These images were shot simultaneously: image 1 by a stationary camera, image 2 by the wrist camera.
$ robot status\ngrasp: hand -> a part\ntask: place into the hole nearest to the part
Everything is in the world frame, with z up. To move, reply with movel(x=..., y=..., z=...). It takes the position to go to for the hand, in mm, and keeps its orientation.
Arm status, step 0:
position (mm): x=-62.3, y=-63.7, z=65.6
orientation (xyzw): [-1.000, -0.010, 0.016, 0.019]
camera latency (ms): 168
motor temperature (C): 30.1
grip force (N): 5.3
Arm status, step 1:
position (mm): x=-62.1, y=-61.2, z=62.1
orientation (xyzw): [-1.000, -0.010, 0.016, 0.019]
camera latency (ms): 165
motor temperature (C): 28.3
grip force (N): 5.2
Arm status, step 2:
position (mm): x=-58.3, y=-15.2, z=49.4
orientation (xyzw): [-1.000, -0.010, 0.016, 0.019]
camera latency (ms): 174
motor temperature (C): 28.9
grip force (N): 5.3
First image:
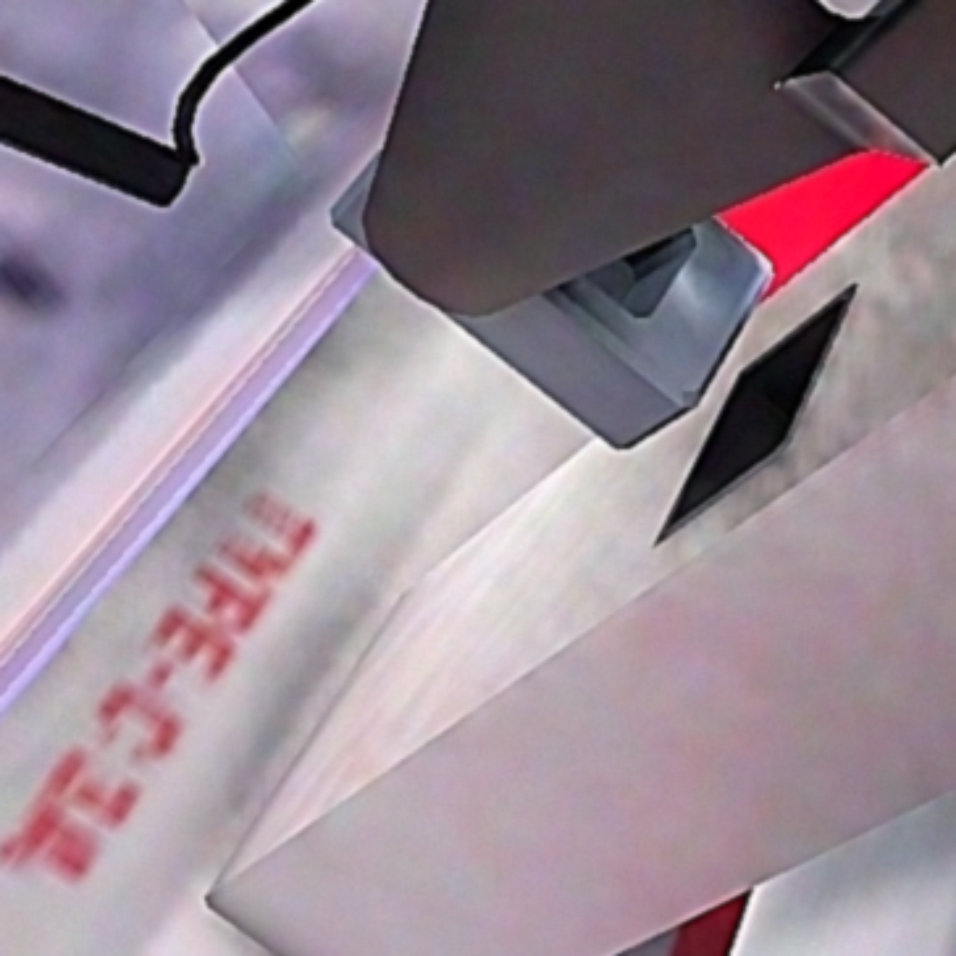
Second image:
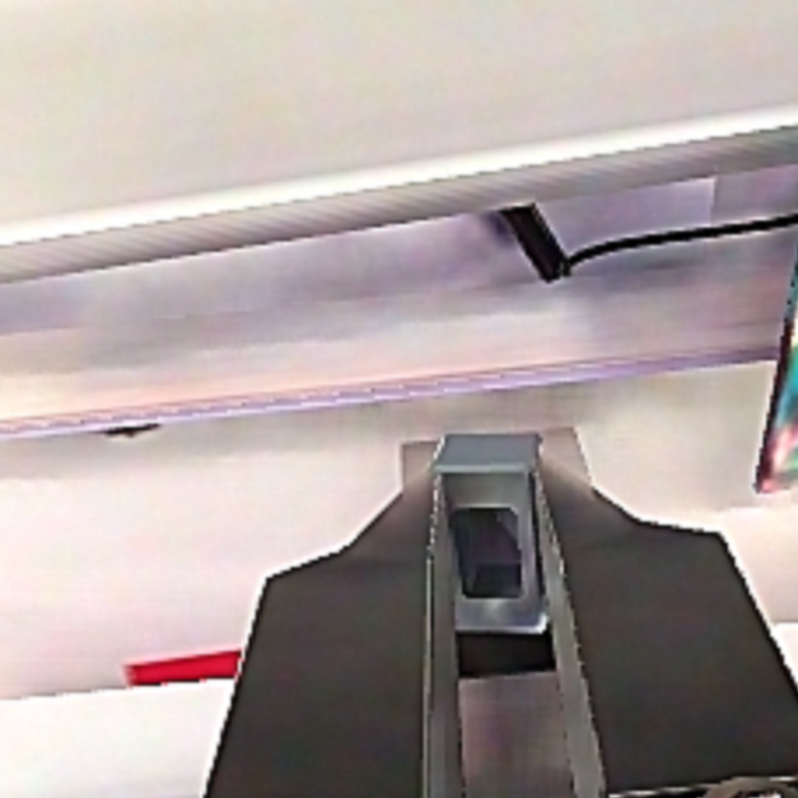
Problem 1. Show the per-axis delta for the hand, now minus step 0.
x=4.0, y=48.5, z=-16.2

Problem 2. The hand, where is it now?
x=-58.3, y=-15.2, z=49.4
